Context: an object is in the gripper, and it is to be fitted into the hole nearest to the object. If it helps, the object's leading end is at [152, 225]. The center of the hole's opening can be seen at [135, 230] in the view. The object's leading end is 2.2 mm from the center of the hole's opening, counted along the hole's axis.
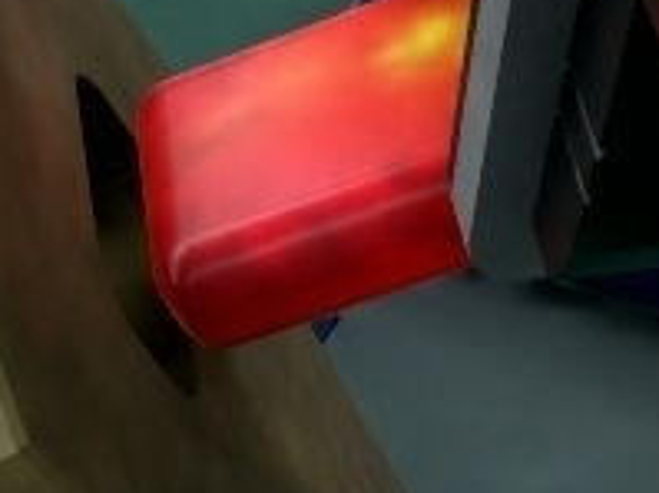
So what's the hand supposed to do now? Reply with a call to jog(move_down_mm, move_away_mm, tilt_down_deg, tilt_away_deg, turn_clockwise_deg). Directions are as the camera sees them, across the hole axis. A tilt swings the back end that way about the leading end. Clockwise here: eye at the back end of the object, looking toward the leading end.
jog(-0.3, 2.8, -6, -4, 0)
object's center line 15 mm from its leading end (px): [331, 159]
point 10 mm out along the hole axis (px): [243, 176]
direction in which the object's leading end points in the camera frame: [-0.91, 0.30, 0.30]
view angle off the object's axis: 79°
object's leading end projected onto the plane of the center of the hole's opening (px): [128, 237]
